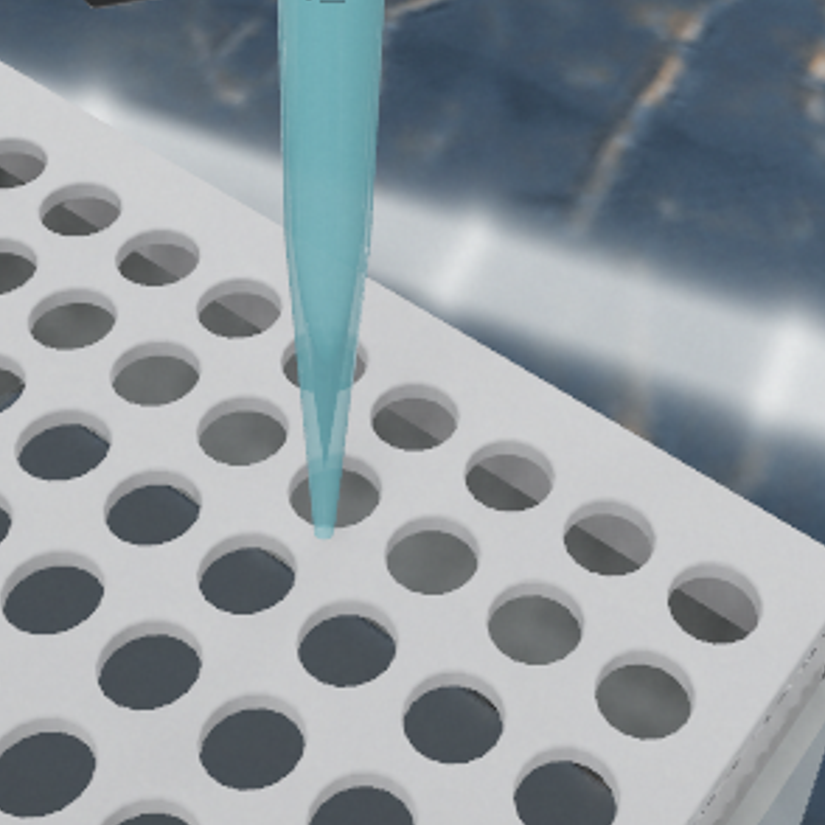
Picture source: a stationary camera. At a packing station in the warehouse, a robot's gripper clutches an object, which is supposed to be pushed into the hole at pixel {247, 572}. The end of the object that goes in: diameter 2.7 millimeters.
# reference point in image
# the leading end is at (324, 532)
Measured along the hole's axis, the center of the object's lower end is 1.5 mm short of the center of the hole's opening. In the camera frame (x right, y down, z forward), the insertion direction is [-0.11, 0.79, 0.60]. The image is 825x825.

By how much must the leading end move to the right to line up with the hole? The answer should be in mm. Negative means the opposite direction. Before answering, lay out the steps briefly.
Leading end at (324, 532), hole at (247, 572)
Gap along the axis ≈ 1.5 mm
Pushed straight in, it lands at (323, 543)
Its miss has a component of 77.1 px to the right
Scale that way ≈ 12.58 px/mm
Offset = 77.1 / 12.58 = 6.1 mm
Answer: -6.1
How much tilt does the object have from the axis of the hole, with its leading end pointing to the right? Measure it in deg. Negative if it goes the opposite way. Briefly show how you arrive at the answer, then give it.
Leading end at (324, 532)
30 mm back along its center line: (329, 246)
If it were straight, that would be at (326, 266)
The difference has a component of 3.2 px to the right
At about 14.17 px/mm, that's 3.2 / 14.17 = 0.2 mm
Its back end leans asin(0.2 / 30) = 0° that way
Answer: 0
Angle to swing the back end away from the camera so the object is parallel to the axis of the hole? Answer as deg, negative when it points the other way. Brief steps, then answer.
If it were straight, the object would be seen about 38° from end-on
It's seen about 42° from end-on
Its back end leans 42 - 38 = 4° further from the camera, so its leading end points nearer to the camera
Answer: -4
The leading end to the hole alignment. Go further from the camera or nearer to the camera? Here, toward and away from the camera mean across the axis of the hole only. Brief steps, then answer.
Leading end at (324, 532), hole at (247, 572)
Gap along the axis ≈ 1.5 mm
Pushed straight in, it lands at (323, 543)
Its miss has a component of 23.1 px further from the camera
Scale that way ≈ 10.18 px/mm
Offset = 23.1 / 10.18 = 2.3 mm
Answer: Nearer
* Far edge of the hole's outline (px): (247, 532)
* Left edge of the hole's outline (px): (197, 575)
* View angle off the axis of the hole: 37°
